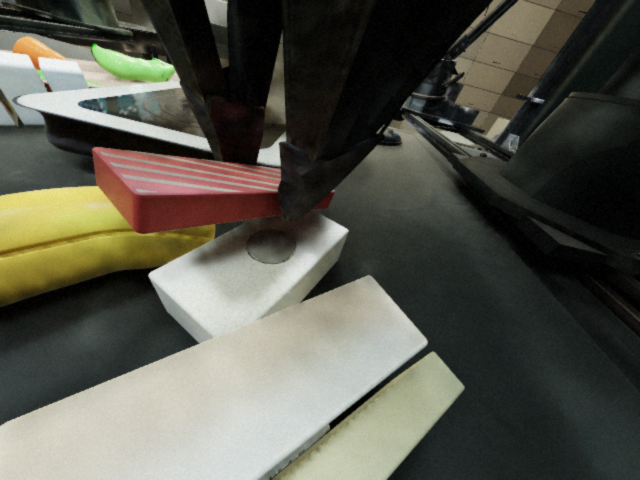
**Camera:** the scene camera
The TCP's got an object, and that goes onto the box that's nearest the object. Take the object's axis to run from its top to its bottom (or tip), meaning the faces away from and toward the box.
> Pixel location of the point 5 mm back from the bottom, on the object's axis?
(253, 187)
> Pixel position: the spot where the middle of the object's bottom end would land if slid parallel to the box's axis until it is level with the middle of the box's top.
(251, 226)
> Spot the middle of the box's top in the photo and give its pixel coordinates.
(272, 244)
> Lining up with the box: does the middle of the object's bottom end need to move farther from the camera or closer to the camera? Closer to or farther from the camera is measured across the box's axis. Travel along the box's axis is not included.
closer
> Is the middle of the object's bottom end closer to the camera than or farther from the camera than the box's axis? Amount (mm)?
10.3 mm farther
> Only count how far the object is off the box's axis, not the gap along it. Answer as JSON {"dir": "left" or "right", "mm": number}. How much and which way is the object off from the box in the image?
{"dir": "left", "mm": 8.1}
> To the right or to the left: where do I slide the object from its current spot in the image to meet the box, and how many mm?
To the right, 8.1 mm
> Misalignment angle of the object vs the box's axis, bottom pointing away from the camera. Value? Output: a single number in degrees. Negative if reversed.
-10
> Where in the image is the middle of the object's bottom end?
(250, 200)
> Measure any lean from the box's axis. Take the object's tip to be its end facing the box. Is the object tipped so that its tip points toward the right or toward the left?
Its tip points toward the left.
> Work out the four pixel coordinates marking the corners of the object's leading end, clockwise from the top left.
(94, 183), (293, 187), (328, 208), (137, 236)
